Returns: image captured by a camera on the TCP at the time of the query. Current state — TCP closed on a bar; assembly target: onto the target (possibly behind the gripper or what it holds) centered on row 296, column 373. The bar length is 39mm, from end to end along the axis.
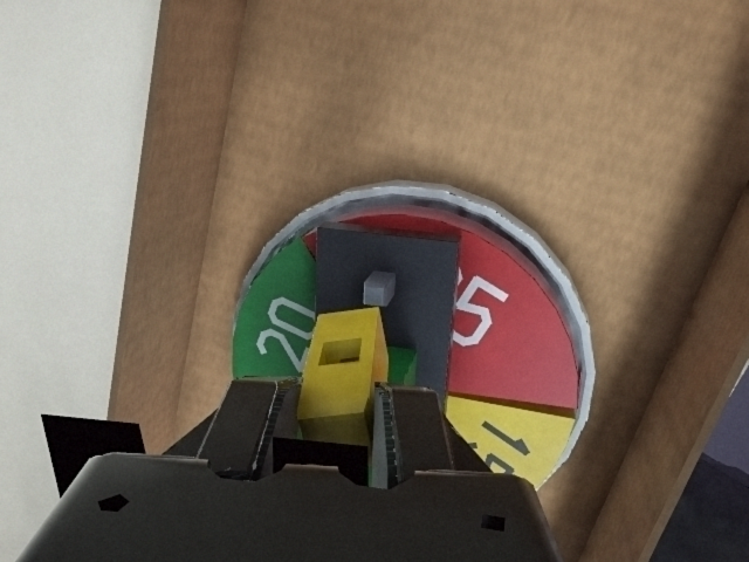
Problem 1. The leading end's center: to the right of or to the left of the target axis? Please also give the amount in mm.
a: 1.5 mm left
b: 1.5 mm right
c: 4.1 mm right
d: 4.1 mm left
b

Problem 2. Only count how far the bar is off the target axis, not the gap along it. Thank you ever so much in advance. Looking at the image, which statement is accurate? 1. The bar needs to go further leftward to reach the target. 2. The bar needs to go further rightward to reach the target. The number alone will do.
1

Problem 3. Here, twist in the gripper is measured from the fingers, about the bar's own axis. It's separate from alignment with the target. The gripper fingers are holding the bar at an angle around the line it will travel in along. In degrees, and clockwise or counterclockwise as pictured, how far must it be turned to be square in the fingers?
13 degrees, clockwise

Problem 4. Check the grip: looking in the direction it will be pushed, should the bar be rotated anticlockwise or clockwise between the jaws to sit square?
It should be rotated clockwise between the jaws.

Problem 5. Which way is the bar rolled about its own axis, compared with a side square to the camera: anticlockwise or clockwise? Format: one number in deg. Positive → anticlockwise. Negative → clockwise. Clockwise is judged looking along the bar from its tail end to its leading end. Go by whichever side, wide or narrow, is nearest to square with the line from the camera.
18

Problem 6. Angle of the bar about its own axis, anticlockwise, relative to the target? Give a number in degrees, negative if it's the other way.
11

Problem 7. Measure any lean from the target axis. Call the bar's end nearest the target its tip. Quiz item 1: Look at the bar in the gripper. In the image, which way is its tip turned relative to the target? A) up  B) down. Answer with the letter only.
A

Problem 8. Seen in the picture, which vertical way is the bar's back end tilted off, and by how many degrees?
Down, 7°

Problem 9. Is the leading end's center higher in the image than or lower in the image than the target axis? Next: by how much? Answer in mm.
Lower, 0.8 mm

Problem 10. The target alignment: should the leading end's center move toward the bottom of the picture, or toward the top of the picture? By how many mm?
Up, 0.8 mm
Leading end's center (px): (354, 337)
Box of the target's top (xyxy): [362, 284, 385, 308]
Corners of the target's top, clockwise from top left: (363, 284), (385, 287), (384, 308), (362, 305)
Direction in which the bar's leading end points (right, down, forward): [0.05, -0.42, 0.91]
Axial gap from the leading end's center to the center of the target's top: 26.5 mm
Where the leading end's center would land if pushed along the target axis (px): (379, 299)
